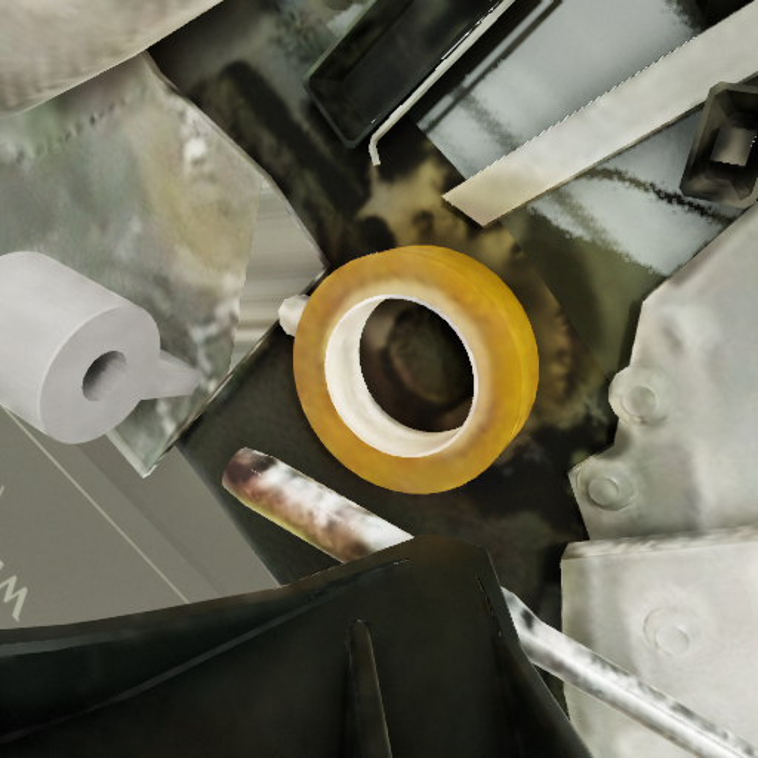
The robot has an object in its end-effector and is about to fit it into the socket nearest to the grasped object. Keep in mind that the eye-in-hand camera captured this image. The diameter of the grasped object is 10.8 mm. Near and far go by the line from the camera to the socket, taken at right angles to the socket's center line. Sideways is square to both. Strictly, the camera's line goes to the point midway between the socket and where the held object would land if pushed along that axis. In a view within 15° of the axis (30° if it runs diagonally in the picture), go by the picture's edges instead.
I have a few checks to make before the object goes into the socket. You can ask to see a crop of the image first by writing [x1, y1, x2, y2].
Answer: [60, 260, 490, 690]
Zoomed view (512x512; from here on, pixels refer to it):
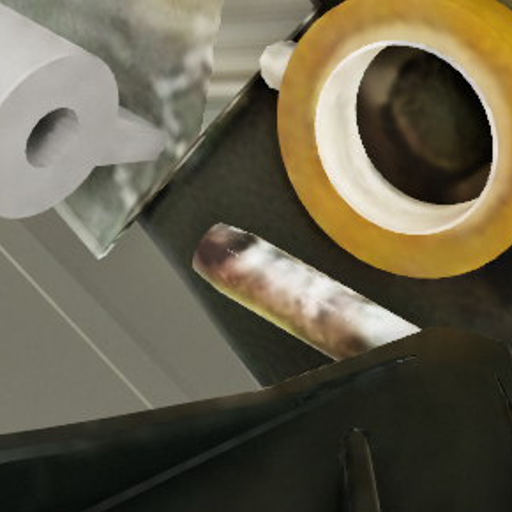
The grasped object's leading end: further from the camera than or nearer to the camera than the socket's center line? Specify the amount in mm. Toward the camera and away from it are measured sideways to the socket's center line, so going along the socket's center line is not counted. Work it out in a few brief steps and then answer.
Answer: Leading end at (209, 246), socket at (52, 137)
Gap along the axis ≈ 34.9 mm
Pushed straight in, it lands at (58, 154)
Its miss has a component of 13.8 px further from the camera
Scale that way ≈ 3.44 px/mm
Offset = 13.8 / 3.44 = 4.0 mm
=> 4.0 mm further
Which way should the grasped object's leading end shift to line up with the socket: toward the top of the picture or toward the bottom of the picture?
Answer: up
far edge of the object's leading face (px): (219, 252)
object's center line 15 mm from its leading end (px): (283, 289)
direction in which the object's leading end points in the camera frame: [-0.85, -0.42, 0.31]
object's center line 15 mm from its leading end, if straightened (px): (282, 291)
